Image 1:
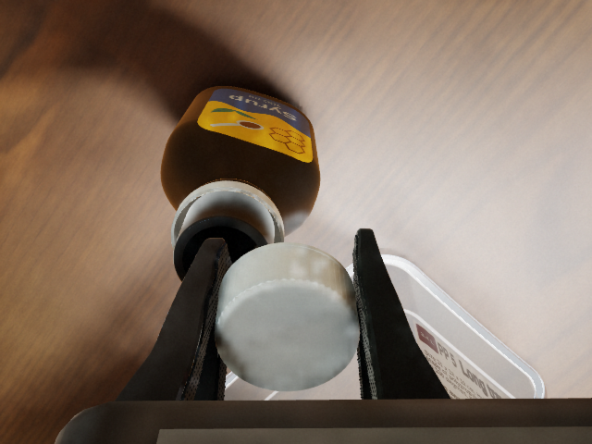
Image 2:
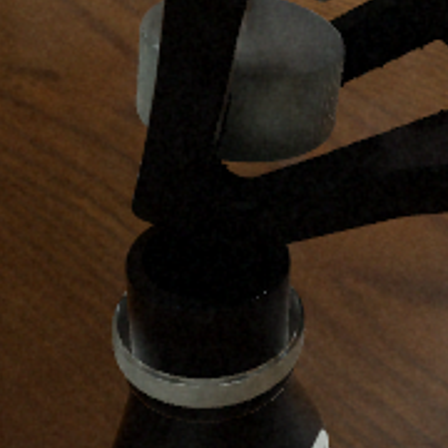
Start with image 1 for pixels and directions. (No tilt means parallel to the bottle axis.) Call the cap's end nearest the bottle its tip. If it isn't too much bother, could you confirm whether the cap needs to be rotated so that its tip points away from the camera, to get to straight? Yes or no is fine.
Yes
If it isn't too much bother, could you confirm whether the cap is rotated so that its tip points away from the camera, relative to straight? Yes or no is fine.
No
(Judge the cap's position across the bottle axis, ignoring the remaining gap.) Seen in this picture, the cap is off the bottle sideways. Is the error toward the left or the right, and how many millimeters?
Toward the right, 16 mm
